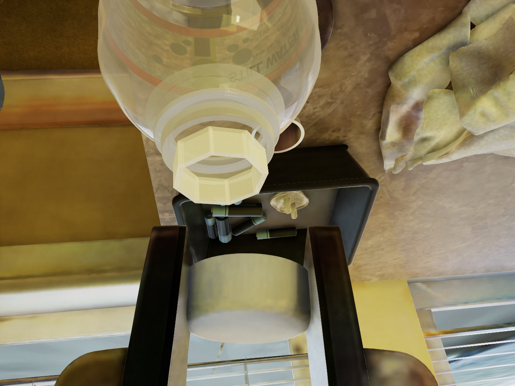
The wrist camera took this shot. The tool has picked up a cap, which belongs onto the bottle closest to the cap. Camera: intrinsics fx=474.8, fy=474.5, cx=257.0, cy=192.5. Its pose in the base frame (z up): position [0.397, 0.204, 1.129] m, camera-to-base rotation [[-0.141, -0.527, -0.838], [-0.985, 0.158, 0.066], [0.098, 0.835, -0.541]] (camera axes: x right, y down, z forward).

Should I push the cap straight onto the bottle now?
No. Tilt the cap's back end 5.4 degrees to the right, pivoting on its leading end. Shift the cap 4.2 mm to the left and 5.4 mm toward the viewer. Then push it straight on.

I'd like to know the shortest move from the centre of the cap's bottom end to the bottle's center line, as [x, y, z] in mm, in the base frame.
[5.9, 3.4, 0.0]

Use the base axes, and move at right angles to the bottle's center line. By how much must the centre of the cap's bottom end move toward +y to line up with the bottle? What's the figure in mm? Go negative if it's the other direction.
3.4

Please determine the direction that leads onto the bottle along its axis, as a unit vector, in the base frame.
[0.00, 0.00, -1.00]

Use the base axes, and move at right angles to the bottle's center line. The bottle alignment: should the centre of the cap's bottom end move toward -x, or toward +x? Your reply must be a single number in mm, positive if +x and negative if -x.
5.9
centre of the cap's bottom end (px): x=247, y=279
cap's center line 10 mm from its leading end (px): x=246, y=324
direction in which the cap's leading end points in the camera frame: [0.00, -0.84, 0.54]
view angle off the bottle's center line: 55.3 degrees
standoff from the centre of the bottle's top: 23.4 mm
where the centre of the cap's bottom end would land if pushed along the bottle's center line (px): x=239, y=191
